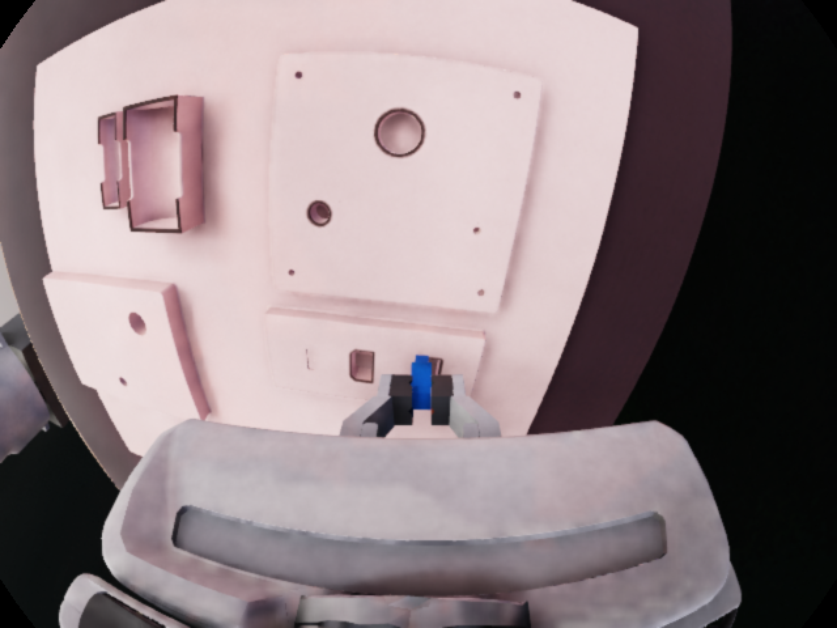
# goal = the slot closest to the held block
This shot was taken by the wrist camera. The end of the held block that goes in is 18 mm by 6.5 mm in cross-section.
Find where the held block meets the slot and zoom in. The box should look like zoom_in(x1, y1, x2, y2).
zoom_in(340, 270, 480, 410)
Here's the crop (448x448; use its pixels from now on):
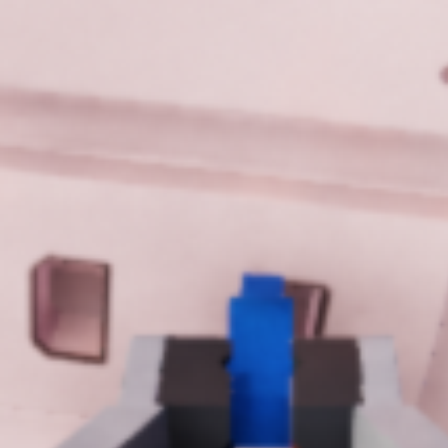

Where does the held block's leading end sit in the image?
(263, 321)

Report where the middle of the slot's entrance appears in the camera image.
(288, 335)

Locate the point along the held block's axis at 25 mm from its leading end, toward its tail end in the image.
(259, 421)

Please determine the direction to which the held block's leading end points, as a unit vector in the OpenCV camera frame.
[0.03, -0.41, 0.91]

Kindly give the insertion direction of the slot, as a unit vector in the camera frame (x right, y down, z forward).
[0.01, -0.48, 0.88]

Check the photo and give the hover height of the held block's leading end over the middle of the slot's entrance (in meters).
0.0084 m

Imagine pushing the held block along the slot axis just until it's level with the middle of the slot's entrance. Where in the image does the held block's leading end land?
(263, 289)

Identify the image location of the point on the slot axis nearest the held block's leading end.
(289, 367)

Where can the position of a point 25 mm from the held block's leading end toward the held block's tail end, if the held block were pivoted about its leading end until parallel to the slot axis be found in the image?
(262, 432)

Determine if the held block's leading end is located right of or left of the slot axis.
Left

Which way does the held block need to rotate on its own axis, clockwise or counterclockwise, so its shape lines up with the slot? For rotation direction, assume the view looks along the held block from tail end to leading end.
Clockwise

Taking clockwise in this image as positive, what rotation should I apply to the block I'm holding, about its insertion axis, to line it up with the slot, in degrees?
+8°

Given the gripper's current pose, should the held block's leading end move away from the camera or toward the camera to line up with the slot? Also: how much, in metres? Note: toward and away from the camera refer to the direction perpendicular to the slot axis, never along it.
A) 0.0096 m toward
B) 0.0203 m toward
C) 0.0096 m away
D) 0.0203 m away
C

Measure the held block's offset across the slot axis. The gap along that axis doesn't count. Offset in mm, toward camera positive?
9.6 mm

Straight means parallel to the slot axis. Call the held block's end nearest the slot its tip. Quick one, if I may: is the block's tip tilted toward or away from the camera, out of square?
Away

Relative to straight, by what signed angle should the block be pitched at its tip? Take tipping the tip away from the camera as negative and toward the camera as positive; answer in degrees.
+5°
